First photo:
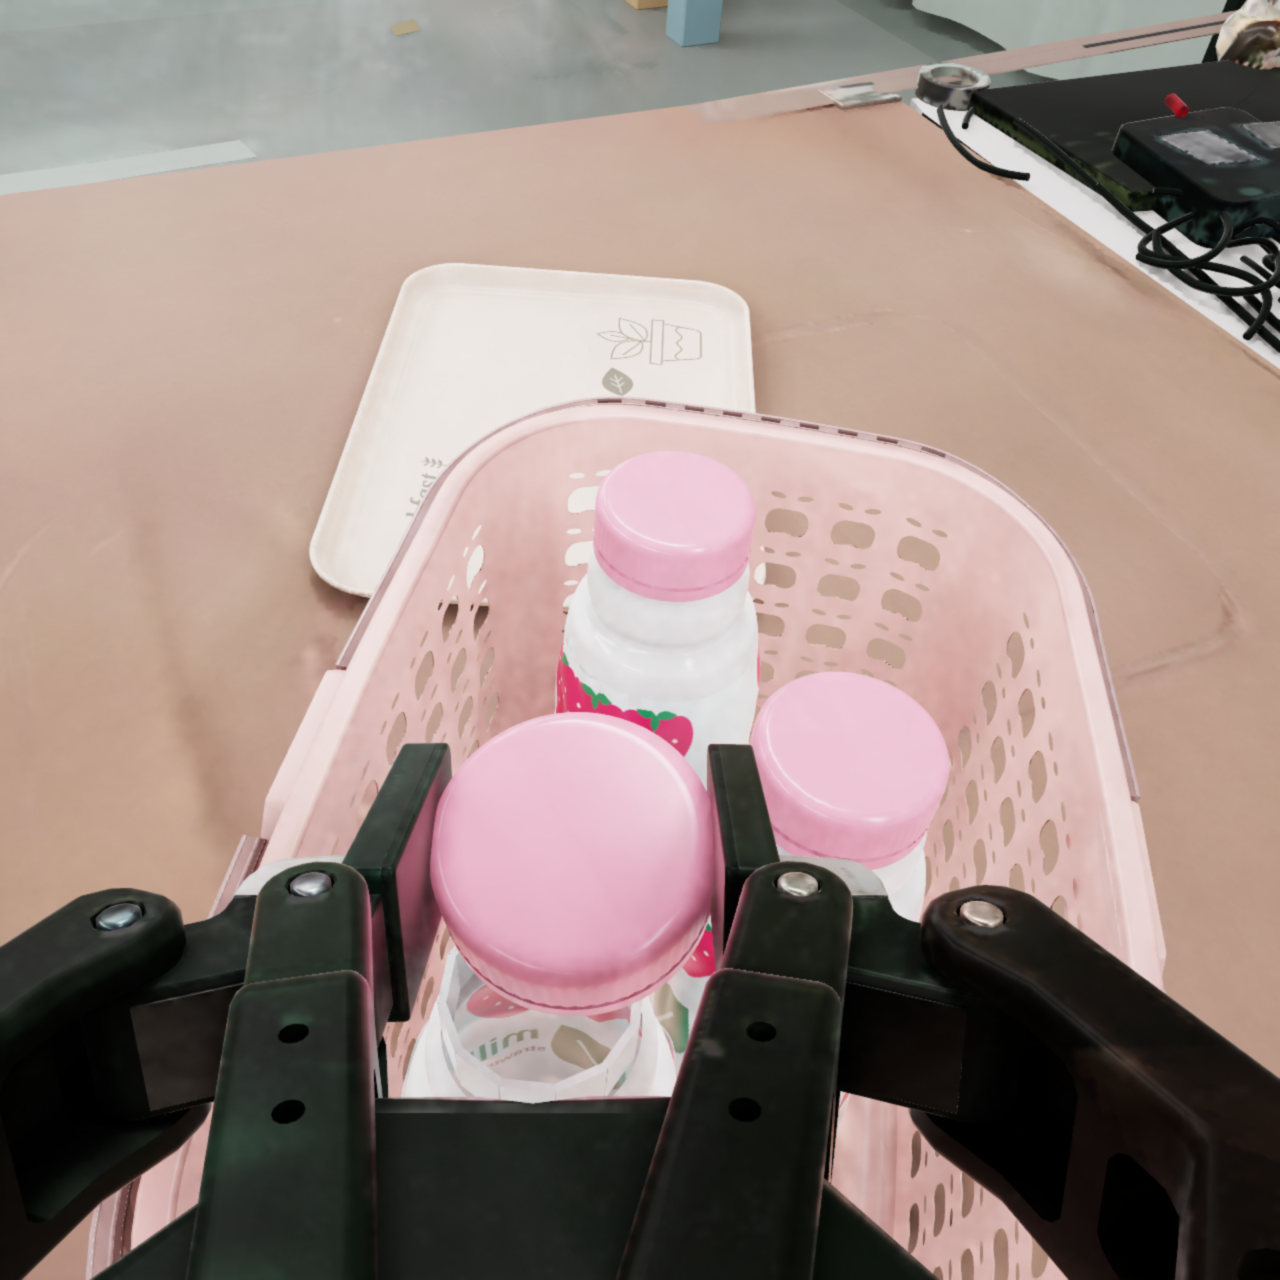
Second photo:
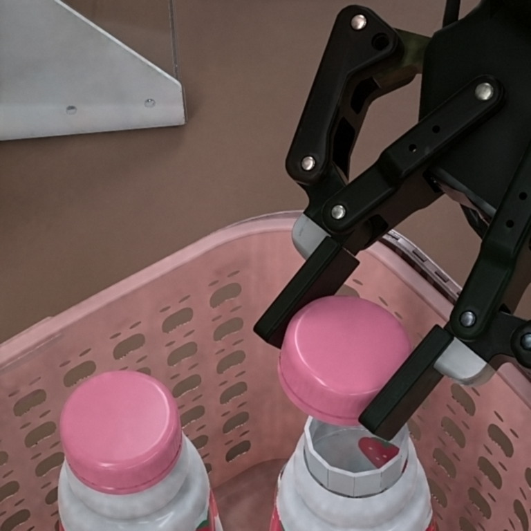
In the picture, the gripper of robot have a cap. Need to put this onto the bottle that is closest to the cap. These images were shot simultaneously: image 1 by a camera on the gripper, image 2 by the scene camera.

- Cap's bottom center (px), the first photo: (578, 876)
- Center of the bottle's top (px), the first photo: (542, 988)
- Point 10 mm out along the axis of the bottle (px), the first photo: (541, 960)
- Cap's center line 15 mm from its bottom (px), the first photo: (573, 837)
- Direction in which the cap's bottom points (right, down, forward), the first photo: [0.00, 0.54, 0.84]
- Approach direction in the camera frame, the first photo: [-0.06, 0.68, 0.73]
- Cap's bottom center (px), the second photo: (341, 373)
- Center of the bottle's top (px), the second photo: (356, 430)
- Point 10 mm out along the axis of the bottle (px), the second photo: (357, 415)
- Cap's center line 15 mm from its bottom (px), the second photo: (349, 344)
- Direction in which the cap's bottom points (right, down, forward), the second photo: [-0.14, 0.65, 0.74]
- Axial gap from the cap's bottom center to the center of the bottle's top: 31.9 mm
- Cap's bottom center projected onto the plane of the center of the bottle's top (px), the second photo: (339, 425)
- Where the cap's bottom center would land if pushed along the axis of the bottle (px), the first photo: (575, 974)
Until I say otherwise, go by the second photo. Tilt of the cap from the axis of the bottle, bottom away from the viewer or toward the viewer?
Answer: Toward
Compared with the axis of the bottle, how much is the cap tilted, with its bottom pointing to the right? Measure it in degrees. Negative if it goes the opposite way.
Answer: -9
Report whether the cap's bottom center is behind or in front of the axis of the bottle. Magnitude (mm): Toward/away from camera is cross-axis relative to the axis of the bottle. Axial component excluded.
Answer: Behind, 1.6 mm
